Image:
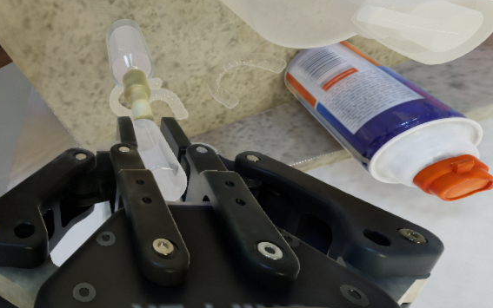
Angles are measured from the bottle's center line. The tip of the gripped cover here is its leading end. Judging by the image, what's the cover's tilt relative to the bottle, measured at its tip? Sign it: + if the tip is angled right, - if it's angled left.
-5°

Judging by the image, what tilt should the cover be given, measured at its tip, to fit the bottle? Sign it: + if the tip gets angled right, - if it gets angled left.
5°

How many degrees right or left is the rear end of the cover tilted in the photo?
5° right.

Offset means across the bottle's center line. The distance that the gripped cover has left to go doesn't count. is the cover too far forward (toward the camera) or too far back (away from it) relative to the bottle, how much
too far back, 2.1 mm

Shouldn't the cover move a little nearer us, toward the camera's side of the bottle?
Yes

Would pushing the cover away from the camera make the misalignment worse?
Yes

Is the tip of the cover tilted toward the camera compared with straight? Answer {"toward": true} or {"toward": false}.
{"toward": false}

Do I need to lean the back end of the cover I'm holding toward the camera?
No.

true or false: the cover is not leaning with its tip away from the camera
false

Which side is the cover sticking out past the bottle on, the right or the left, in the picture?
left

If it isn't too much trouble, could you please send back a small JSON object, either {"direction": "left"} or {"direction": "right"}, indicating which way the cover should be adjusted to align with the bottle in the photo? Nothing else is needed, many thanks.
{"direction": "right"}
